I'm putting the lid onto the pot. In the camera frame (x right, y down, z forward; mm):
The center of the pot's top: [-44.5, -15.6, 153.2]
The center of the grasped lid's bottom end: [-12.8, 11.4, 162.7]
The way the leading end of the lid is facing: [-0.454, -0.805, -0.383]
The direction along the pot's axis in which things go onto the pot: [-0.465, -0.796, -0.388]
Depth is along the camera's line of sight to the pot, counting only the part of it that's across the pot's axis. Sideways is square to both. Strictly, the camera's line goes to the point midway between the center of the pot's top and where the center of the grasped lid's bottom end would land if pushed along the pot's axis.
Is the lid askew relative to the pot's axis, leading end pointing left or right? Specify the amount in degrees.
right, 0.8°
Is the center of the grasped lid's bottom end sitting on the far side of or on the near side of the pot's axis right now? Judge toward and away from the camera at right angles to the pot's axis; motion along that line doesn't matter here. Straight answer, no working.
near side
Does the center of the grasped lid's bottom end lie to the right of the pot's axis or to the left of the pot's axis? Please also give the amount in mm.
right, 12.6 mm
